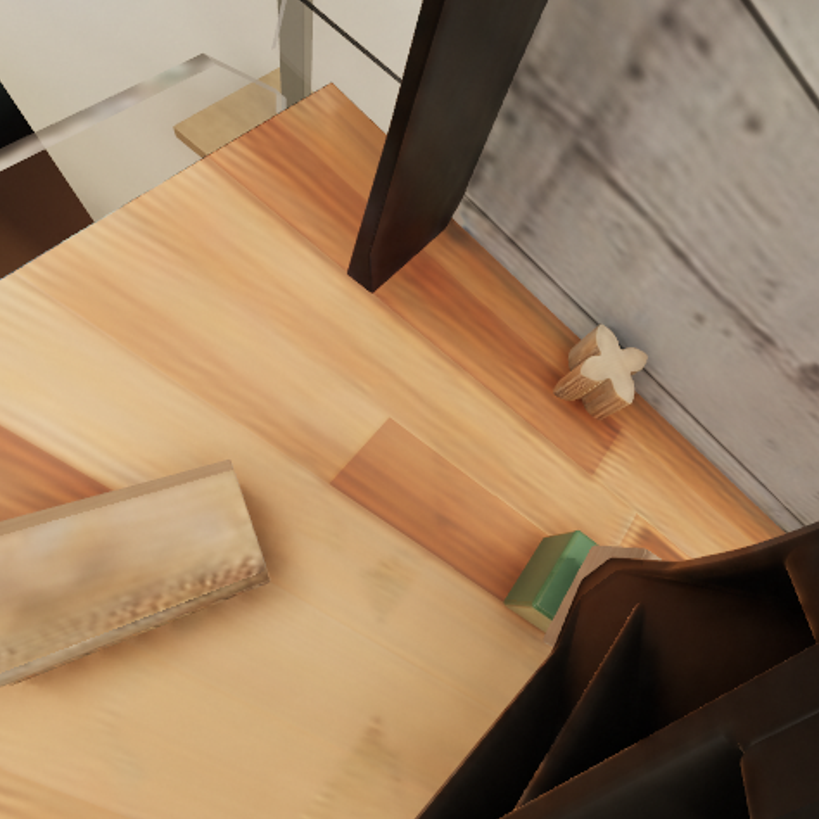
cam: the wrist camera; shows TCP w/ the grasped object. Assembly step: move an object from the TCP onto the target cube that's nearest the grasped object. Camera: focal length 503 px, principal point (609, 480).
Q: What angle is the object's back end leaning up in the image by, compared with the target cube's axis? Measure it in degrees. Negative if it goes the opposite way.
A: -6

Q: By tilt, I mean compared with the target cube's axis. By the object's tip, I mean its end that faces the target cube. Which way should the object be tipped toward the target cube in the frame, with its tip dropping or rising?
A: dropping

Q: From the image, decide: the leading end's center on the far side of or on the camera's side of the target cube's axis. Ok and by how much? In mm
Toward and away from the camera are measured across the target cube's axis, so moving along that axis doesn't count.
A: camera's side, 4.6 mm

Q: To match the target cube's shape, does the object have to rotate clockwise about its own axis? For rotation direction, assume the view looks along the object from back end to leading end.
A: yes

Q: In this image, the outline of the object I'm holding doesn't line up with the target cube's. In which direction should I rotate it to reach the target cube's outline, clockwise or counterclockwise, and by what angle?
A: Clockwise, 4°.

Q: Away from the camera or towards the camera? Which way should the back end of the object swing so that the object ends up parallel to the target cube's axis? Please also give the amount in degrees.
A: away, 3°

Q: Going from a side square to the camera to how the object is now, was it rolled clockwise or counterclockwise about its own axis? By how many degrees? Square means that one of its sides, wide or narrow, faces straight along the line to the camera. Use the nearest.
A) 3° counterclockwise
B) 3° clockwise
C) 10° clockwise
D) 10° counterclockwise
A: C
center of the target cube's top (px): (589, 589)
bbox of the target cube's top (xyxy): [531, 527, 639, 653]
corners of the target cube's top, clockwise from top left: (578, 527), (639, 574), (599, 653), (531, 606)
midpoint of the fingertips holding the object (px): (639, 602)
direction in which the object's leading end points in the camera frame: [-0.47, 0.08, 0.88]
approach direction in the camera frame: [-0.51, 0.17, 0.84]
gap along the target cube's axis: 21.1 mm
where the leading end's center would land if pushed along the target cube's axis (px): (574, 611)
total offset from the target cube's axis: 8.6 mm
